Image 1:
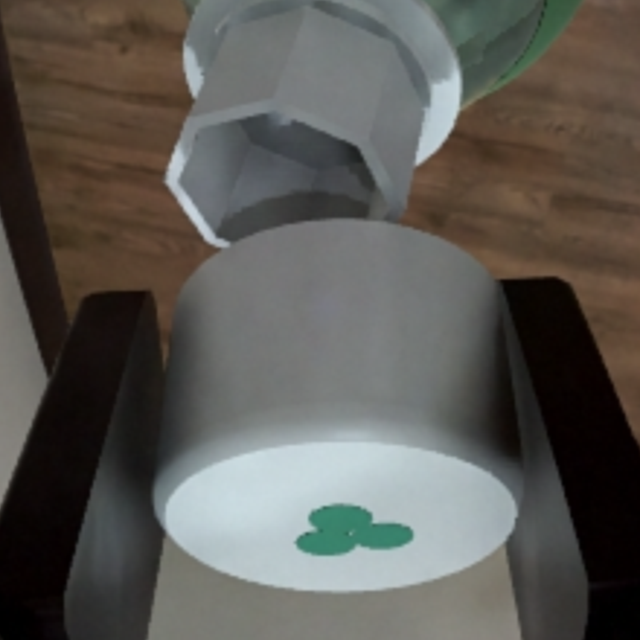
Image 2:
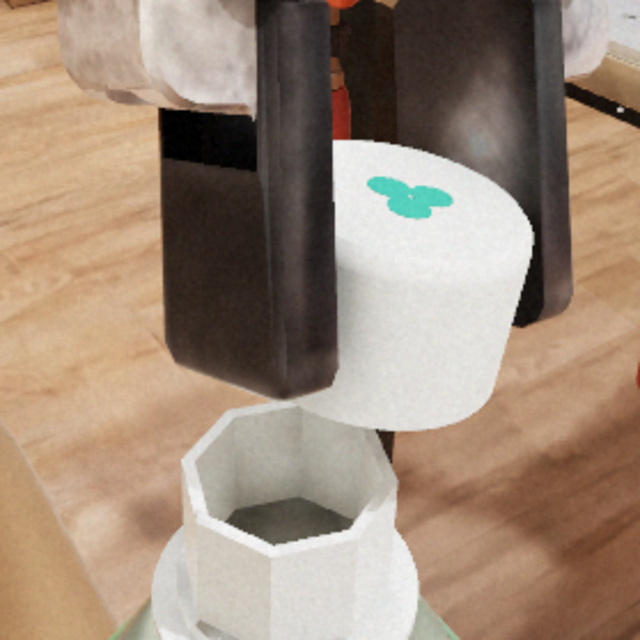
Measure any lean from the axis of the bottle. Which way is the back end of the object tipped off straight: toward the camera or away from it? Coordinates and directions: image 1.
The back end is tipped toward the camera.
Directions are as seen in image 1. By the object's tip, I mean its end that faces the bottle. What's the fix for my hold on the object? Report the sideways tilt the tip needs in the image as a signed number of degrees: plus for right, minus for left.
12°
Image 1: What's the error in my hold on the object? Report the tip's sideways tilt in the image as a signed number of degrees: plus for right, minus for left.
-12°
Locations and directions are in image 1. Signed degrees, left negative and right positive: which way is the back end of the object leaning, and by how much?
+12°
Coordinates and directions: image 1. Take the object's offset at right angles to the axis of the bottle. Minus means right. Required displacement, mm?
9.1 mm
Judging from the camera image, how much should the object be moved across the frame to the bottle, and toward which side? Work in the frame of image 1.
9.1 mm toward the left
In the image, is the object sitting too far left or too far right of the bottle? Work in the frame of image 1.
Right
